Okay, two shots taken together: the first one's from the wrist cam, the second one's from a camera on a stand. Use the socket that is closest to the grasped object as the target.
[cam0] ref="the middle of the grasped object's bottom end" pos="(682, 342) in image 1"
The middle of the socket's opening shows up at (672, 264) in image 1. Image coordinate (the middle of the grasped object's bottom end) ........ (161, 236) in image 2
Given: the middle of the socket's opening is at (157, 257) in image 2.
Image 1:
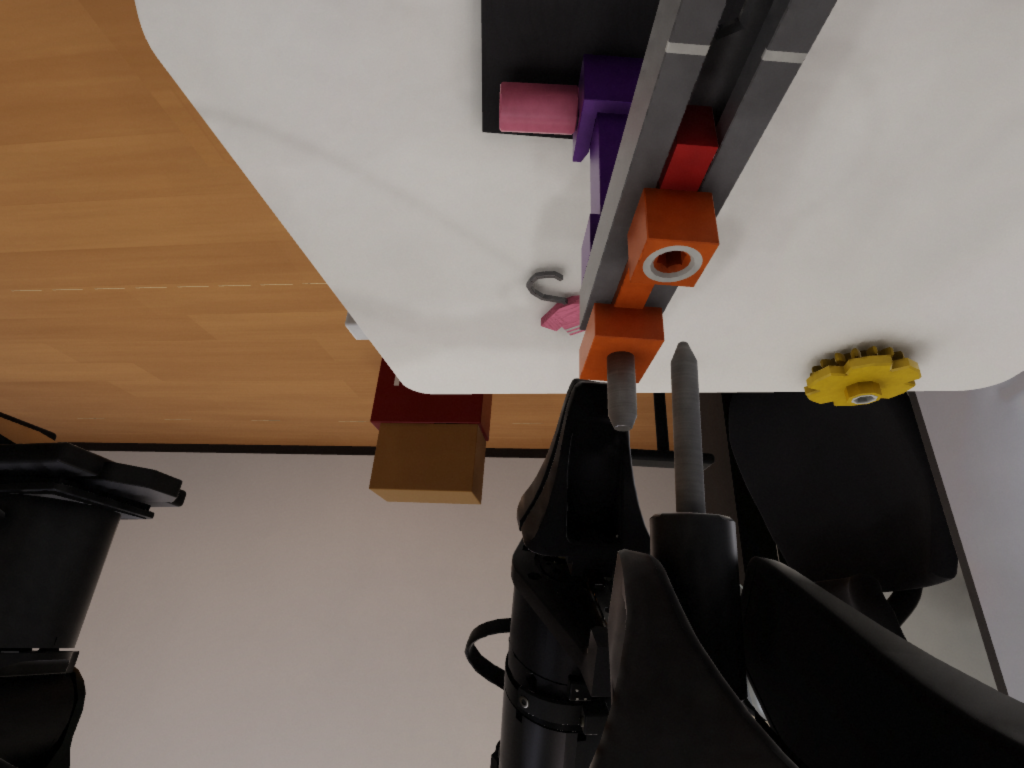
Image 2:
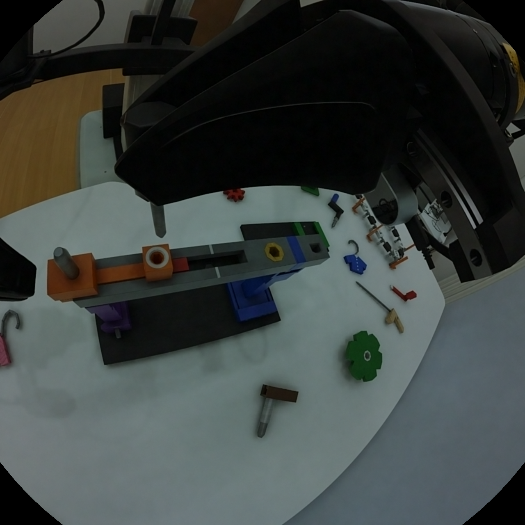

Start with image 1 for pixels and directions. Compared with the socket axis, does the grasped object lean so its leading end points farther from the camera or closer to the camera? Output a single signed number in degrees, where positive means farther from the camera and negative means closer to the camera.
-7.2
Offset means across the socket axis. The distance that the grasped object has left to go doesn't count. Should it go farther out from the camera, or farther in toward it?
Farther out from the camera, 1.7 mm.
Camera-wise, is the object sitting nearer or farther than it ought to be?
nearer
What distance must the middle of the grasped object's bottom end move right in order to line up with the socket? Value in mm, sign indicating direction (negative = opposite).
-0.7
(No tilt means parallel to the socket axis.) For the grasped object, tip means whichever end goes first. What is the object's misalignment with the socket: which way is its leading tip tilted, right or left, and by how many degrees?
Right, 2.6 degrees
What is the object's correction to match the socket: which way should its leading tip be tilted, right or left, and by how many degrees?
Left, 2.6 degrees
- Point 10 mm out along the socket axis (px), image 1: (675, 296)
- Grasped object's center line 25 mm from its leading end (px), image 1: (687, 446)
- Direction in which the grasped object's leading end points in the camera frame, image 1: [0.06, -0.95, 0.31]
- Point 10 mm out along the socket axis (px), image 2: (157, 249)
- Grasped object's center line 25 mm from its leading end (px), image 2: (157, 209)
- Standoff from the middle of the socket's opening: 24.6 mm
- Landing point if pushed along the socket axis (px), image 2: (160, 256)
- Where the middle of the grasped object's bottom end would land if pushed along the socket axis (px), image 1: (674, 260)
